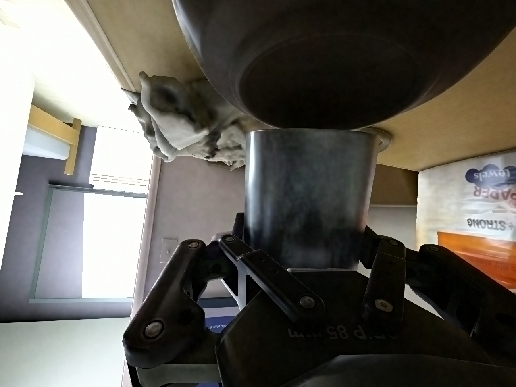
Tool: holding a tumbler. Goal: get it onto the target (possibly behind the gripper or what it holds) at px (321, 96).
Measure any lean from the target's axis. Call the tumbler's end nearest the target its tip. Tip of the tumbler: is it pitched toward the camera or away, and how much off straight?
Toward, 15°

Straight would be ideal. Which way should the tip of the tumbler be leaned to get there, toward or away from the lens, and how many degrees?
Away from the lens, 15°

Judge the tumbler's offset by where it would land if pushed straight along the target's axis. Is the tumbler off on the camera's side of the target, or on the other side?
the other side

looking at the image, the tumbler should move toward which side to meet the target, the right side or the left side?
the right side

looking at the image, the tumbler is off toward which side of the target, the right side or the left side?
the left side
